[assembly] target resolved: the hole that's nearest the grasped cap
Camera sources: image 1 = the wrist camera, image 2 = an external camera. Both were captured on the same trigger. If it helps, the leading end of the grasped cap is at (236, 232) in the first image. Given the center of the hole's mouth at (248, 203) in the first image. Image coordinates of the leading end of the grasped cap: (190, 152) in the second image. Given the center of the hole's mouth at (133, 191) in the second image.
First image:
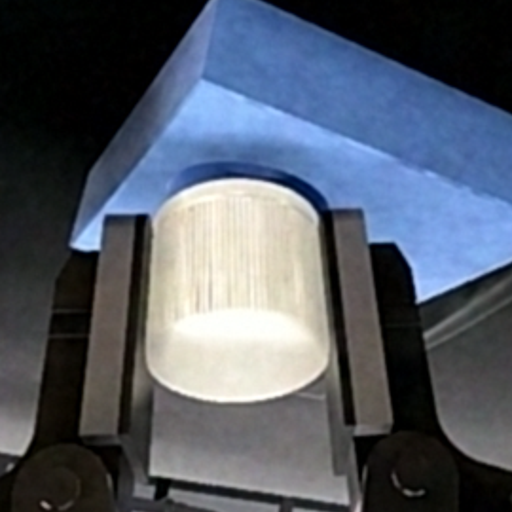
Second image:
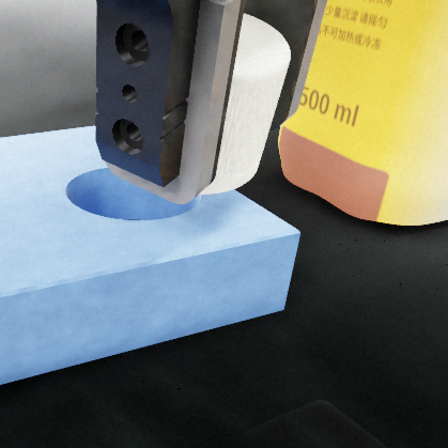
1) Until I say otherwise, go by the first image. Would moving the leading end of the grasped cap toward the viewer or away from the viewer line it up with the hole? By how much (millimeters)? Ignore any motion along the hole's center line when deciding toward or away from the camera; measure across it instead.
14.6 mm away
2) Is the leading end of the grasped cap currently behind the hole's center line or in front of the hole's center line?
in front
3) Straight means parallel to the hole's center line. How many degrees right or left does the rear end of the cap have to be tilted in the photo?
8.8° left.
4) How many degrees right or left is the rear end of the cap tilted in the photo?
8.8° right.
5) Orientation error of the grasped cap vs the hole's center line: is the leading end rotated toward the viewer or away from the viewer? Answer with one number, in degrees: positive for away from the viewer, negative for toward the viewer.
12.4
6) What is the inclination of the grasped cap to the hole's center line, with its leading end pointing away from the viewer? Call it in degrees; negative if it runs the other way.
12.4
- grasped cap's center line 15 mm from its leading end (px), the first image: (237, 306)
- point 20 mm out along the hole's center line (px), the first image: (231, 299)
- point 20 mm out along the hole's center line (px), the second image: (137, 106)
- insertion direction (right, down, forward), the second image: [-0.01, 0.84, 0.55]
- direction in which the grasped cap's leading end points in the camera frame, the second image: [-0.05, 0.66, 0.75]
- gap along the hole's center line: 13.1 mm
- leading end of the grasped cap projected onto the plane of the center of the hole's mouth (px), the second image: (184, 208)
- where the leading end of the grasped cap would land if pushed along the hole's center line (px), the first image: (247, 167)
